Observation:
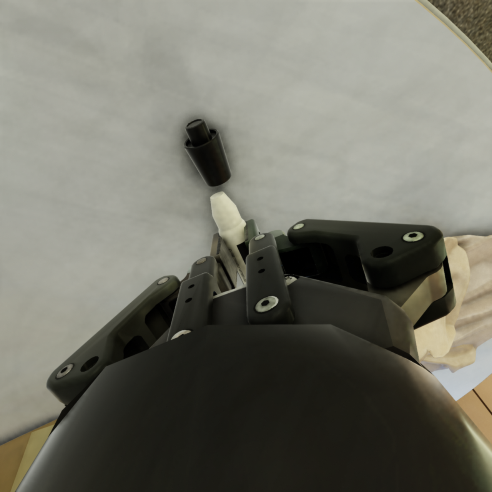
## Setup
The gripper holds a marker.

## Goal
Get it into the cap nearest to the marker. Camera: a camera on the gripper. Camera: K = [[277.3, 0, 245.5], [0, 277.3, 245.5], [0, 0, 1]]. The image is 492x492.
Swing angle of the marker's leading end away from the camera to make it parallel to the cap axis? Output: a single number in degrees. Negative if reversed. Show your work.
Leading end at (216, 195)
30 mm back along its center line: (237, 239)
If it were straight, that would be at (235, 233)
The difference has a component of 7.4 px toward the camera
At about 1.06 px/mm, that's 7.4 / 1.06 = 7.0 mm
Its tail end leans asin(7.0 / 30) = 13° that way, so its leading end points away from the camera
=> -13
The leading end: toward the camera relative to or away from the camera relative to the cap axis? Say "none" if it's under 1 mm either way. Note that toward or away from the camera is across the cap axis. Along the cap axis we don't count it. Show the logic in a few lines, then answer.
Leading end at (216, 195), cap at (218, 177)
Gap along the axis ≈ 6.4 mm
Pushed straight in, it lands at (212, 185)
Its miss has a component of 4.5 px toward the camera
Scale that way ≈ 0.91 px/mm
Offset = 4.5 / 0.91 = 4.9 mm
=> Toward
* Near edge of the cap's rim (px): (221, 183)
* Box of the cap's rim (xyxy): [206, 170, 231, 185]
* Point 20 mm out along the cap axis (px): (231, 206)
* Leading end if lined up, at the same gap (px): (222, 187)
